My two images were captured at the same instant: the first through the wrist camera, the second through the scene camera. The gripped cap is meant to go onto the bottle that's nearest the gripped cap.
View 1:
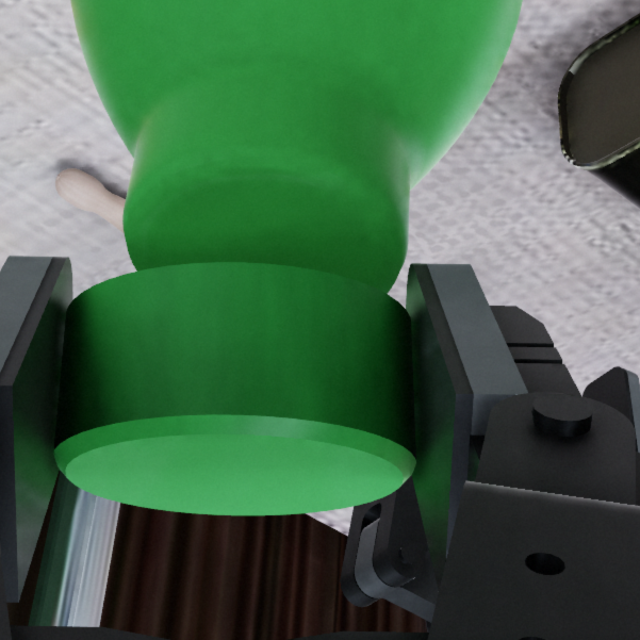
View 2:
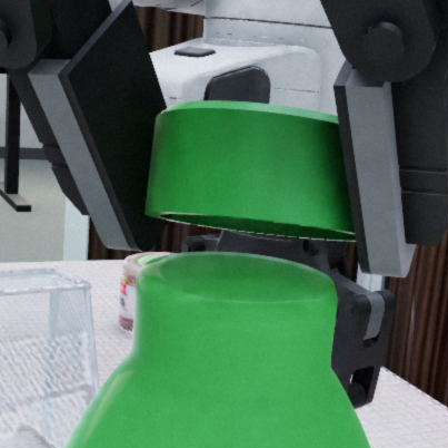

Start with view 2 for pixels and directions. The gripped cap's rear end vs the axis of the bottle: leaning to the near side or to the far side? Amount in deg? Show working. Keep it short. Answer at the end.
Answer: If it were straight, the gripped cap would be seen about 78° from end-on
It's seen about 93° from end-on
Its rear end leans 93 - 78 = 15° to the far side, so its leading end points to the near side
Answer: Far side, 15 deg
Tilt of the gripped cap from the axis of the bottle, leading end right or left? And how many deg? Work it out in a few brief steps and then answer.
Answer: Leading end at [263, 228]
10 mm back along its center line: [270, 169]
If it were straight, that would be at [269, 169]
The difference has a component of 1.1 px right
At about 5.91 px/mm, that's 1.1 / 5.91 = 0.2 mm
Its rear end leans asin(0.2 / 10) = 1° that way, so its leading end points left
Answer: Left, 1 deg
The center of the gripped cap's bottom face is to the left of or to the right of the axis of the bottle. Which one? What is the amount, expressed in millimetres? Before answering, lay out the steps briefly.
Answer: Leading end at [263, 228], bottle at [239, 275]
Gap along the axis ≈ 7.8 mm
Pushed straight on, it lands at [259, 272]
Its miss has a component of 19.6 px right
Scale that way ≈ 5.87 px/mm
Offset = 19.6 / 5.87 = 3.3 mm
Answer: Right, 3.3 mm
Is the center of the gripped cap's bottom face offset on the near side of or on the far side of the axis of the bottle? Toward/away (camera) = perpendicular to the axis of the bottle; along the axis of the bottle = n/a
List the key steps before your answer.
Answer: View 2: leading end at [263, 228], bottle at [239, 275]
View 1: leading end at [238, 327], bottle at [262, 254]
Let g be the gap along the axis, d the offset away from view 2's camera, and s the offset to the right in view 2
s ≈ 3.3 mm
In view 2 it looks 8.4 mm out along the axis: 0.97 g + 0.26 d = 8.4
In view 1 it looks -1.8 mm across the axis (right is positive): 0.41 d - 0.91 s = -1.8
Solving: g = 7.9 mm, d = 2.9 mm
Answer: Far side
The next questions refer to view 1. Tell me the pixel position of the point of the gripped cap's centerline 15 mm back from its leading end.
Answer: [235, 456]
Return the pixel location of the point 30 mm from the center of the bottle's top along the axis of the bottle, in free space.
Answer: [235, 486]
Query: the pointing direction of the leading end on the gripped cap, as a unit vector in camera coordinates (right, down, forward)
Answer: [0.02, -0.88, 0.47]
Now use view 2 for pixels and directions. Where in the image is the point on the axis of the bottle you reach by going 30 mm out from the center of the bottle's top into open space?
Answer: [255, 95]
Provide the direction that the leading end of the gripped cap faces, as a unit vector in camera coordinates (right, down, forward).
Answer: [-0.11, 0.99, -0.03]
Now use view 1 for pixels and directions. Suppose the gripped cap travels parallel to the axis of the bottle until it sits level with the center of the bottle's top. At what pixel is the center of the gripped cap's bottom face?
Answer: [245, 273]
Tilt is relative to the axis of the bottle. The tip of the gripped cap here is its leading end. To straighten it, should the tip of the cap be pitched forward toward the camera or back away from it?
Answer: The tip should be pitched back away from the camera.
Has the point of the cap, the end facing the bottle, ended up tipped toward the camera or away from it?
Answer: Toward the camera
